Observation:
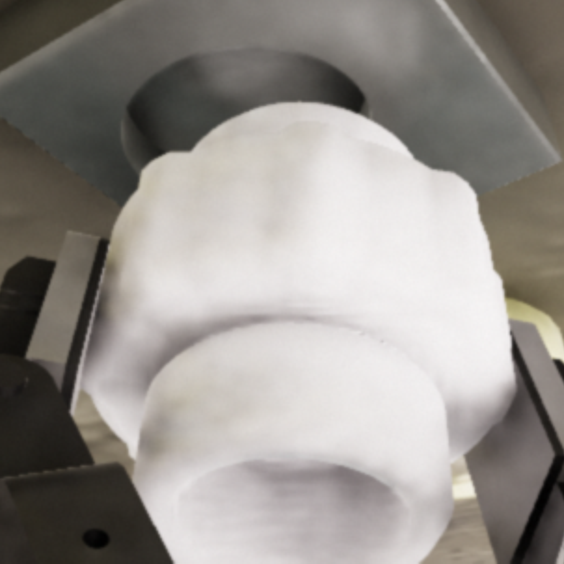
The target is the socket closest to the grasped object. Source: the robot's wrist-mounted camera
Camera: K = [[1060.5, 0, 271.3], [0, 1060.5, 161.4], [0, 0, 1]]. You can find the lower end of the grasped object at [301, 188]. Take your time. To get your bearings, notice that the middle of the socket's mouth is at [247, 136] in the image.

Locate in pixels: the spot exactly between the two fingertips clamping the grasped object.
[290, 331]
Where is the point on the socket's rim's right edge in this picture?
[373, 128]
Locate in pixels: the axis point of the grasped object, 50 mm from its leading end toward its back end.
[293, 428]
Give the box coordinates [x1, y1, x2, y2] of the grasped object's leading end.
[185, 97, 416, 266]
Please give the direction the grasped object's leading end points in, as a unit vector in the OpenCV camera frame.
[0.04, -0.67, 0.74]
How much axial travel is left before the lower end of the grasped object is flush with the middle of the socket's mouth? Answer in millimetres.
8.3 mm
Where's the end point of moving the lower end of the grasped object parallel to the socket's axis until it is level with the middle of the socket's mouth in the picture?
[298, 152]
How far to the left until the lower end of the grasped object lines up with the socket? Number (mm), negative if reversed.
8.9
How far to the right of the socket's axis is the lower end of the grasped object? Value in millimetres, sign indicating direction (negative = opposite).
8.9
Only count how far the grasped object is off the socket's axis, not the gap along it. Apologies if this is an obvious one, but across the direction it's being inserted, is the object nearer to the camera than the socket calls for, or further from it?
further
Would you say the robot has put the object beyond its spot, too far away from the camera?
Yes
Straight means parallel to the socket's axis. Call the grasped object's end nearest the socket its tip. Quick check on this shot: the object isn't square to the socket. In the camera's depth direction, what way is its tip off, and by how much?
Away from the camera, 8°
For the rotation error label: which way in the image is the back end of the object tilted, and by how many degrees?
Left, 5°
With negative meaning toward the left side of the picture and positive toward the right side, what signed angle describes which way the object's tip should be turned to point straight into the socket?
-5°
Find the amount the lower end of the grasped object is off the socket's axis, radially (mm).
10.3 mm
